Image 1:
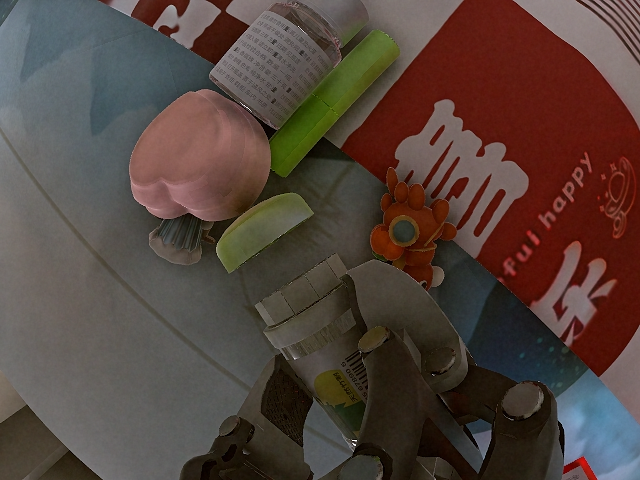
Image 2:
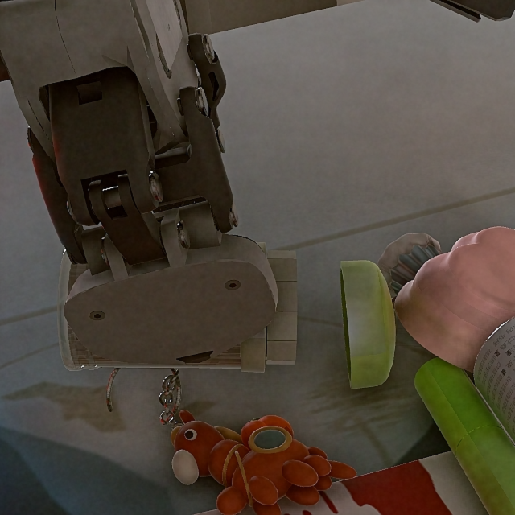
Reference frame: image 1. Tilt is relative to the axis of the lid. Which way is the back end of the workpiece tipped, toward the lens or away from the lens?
Toward the lens
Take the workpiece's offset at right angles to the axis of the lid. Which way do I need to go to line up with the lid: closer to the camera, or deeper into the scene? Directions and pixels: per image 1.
Deeper into the scene.
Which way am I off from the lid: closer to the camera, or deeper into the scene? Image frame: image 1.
Closer to the camera.
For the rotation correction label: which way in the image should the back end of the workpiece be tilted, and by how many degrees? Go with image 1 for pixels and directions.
Right, 2°
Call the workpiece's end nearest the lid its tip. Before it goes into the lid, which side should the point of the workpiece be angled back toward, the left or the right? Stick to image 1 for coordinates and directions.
It should be angled back toward the left.
